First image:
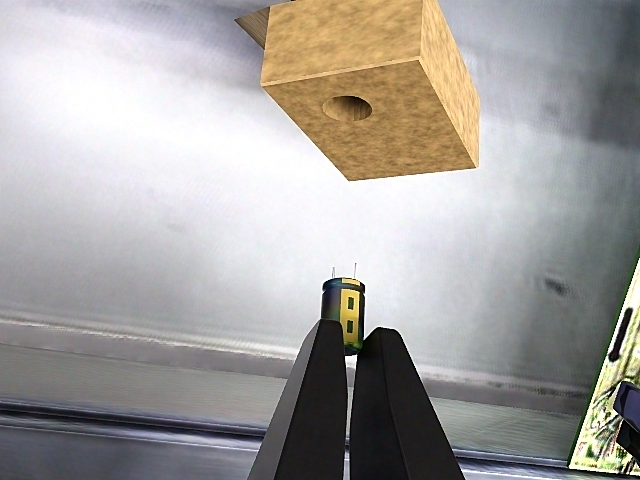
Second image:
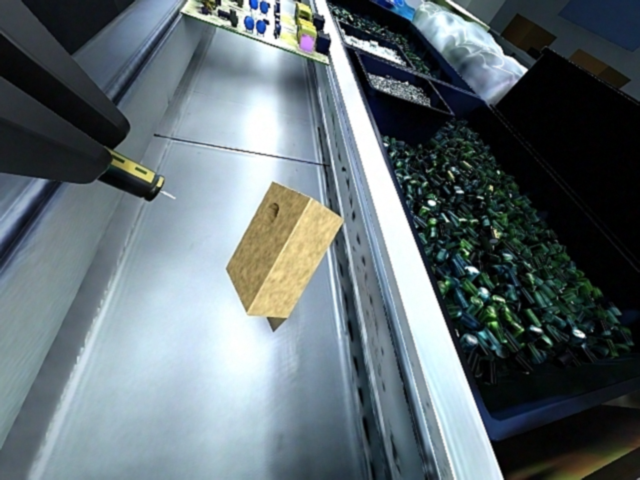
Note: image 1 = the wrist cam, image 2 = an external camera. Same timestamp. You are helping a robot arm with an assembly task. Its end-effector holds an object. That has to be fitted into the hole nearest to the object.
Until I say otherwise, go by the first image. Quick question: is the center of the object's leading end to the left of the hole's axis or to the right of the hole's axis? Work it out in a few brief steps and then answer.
Leading end at x=344, y=265, hole at x=347, y=108
Gap along the axis ≈ 29.9 mm
Pushed straight in, it lands at x=355, y=129
Its miss has a component of 10.0 px to the right
Scale that way ≈ 4.88 px/mm
Offset = 10.0 / 4.88 = 2.0 mm
Final answer: right

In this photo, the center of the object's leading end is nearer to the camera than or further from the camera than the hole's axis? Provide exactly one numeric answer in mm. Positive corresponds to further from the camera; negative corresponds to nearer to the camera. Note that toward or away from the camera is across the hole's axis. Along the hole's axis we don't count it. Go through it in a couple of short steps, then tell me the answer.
The first image: leading end at x=344, y=265, hole at x=347, y=108
The second image: leading end at x=173, y=197, hole at x=270, y=214
Let g be the gap along the axis, d the offset away from the first image's camera, and s the offset to the right in the first image
s ≈ 2.0 mm
In the first image it looks 30.1 mm out along the axis: 0.87 g + 0.5 d = 30.1
In the second image it looks 8.3 mm across the axis (down is positive): 0.87 d + 0.49 s = 8.3
Solving: g = 29.8 mm, d = 8.4 mm
Final answer: 8.4

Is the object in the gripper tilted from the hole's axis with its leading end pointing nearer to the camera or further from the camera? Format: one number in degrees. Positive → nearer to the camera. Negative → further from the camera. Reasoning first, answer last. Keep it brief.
If it were straight, the object would be seen about 72° from end-on
It's seen about 66° from end-on
Its rear end leans 72 - 66 = 6° nearer to the camera, so its leading end points further from the camera
Final answer: -6
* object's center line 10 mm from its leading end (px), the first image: x=342, y=313
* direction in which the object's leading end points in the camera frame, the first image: [0.06, -0.90, 0.43]
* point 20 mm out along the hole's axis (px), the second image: x=220, y=189
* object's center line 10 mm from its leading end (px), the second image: x=132, y=177
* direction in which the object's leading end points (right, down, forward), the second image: [0.57, 0.36, 0.74]
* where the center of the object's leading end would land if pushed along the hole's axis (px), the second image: x=259, y=231
